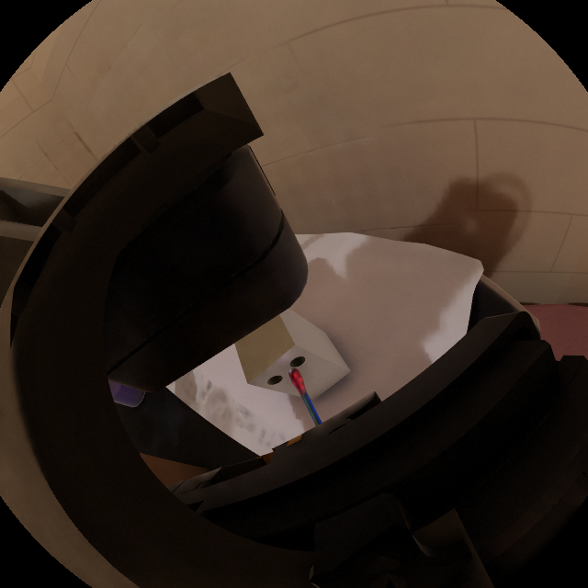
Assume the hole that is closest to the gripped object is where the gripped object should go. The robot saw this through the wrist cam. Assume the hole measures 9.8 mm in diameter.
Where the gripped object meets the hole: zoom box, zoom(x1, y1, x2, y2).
zoom(230, 340, 330, 440)
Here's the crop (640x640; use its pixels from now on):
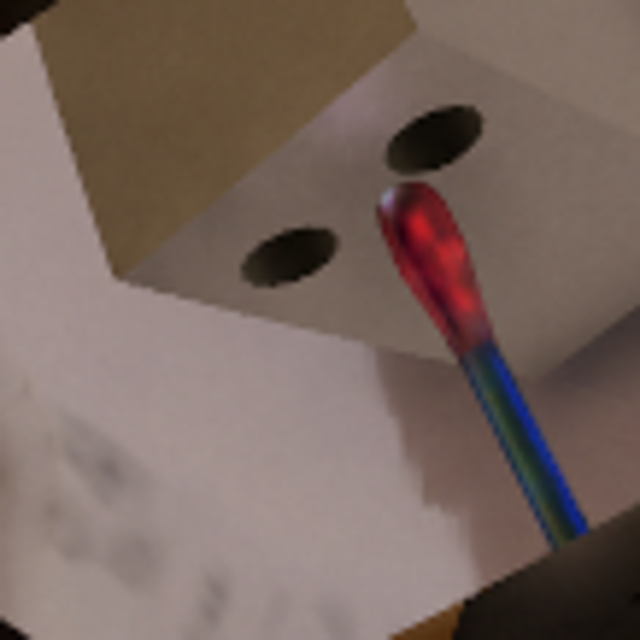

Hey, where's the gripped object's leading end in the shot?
[399, 187]

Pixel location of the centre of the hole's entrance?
[434, 141]

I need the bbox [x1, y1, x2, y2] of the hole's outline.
[384, 106, 483, 174]

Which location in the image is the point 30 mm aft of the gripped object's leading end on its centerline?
[541, 481]

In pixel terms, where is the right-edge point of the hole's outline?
[483, 116]

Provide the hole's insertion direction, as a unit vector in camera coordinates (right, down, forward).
[-0.38, -0.59, 0.71]

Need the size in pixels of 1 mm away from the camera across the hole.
5.7

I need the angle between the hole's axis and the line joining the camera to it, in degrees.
59.1°

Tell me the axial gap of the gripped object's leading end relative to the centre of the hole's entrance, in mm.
4 mm

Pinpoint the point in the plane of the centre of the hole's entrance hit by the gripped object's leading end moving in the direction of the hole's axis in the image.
[381, 150]

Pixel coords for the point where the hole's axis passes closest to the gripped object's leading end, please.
[453, 177]

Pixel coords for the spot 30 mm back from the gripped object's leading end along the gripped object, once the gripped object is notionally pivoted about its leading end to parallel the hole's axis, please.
[547, 481]

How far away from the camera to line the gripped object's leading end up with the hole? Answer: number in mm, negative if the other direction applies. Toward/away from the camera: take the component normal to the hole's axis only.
3

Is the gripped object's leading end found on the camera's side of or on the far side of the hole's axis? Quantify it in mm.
Camera's side, 3 mm

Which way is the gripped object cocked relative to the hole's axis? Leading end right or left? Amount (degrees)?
Right, 0.6°

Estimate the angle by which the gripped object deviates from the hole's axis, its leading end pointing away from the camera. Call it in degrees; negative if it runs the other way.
1.2

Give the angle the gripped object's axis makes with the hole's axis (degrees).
1.3°
